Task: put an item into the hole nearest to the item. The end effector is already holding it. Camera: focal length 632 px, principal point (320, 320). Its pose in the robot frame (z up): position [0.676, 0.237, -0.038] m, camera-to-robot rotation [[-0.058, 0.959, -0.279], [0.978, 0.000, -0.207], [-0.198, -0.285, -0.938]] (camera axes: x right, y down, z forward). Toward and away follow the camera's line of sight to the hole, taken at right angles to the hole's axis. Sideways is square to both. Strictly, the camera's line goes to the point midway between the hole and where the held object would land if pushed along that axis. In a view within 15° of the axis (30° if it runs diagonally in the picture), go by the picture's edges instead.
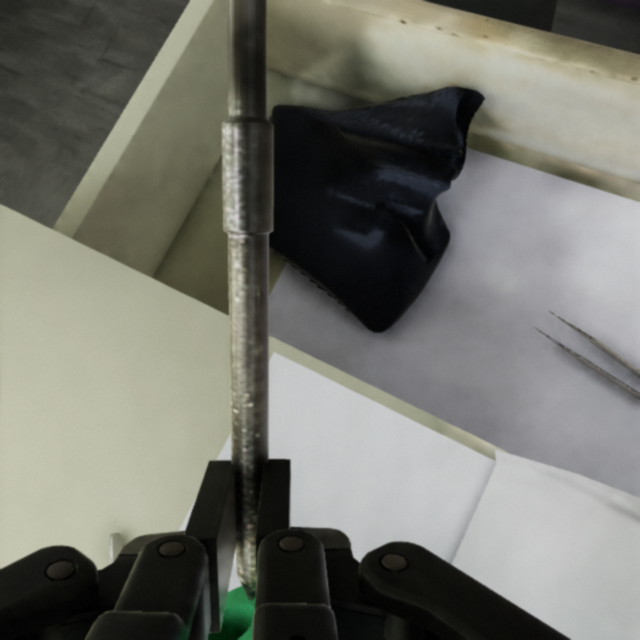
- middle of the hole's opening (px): (230, 625)
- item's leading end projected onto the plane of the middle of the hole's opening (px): (253, 602)
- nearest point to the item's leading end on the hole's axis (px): (228, 621)

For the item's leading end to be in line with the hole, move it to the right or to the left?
left

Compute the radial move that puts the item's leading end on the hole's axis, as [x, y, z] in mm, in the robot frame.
[5.2, -4.4, 4.2]
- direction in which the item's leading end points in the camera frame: [-0.02, 0.97, 0.22]
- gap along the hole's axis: 1.1 mm

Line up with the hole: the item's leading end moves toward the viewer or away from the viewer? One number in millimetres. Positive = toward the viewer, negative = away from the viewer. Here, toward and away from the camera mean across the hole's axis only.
+2.2

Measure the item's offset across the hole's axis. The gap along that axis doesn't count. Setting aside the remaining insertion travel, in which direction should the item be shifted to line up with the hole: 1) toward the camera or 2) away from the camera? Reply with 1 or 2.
1
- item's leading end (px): (251, 599)

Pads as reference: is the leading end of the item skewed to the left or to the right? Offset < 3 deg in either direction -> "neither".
neither

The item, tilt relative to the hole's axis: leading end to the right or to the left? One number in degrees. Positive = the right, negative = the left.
-24

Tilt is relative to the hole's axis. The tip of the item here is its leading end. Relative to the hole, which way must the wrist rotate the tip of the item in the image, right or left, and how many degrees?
Right, 24 degrees

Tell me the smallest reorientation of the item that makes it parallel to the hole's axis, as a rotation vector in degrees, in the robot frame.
[13, 6, 22]
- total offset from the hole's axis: 8.0 mm
